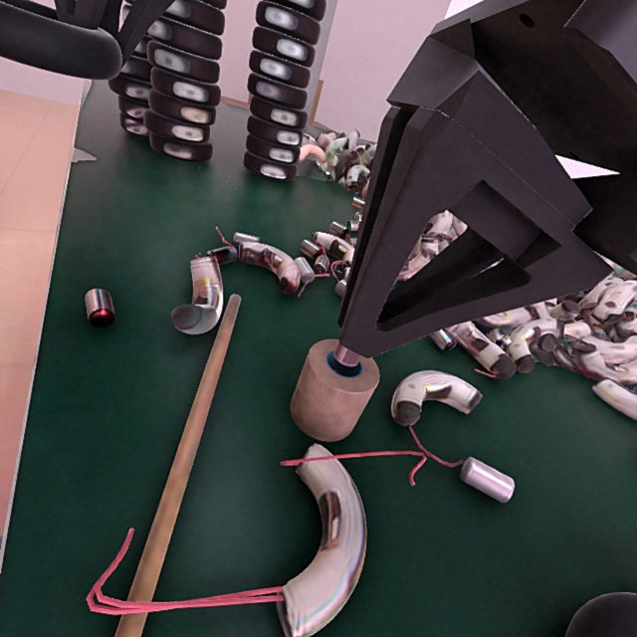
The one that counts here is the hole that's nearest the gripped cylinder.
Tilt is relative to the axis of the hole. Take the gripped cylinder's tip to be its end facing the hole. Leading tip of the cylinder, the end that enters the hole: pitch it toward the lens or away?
Away
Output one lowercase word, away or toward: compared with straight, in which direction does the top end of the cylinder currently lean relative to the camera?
away
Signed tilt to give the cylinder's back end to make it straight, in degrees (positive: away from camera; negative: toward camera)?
-5°
